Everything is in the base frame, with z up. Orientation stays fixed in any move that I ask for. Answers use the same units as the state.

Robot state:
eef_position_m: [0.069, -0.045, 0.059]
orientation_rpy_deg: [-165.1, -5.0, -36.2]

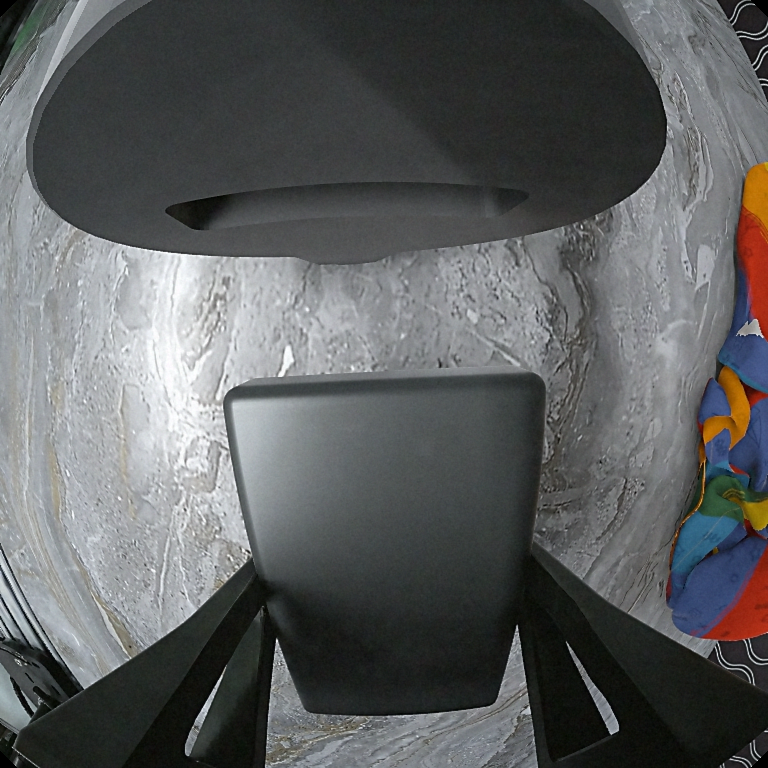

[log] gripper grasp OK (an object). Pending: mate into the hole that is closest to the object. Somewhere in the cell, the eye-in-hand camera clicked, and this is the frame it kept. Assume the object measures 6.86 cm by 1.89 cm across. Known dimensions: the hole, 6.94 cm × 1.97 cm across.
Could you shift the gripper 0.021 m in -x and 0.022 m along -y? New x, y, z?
[0.048, -0.067, 0.059]
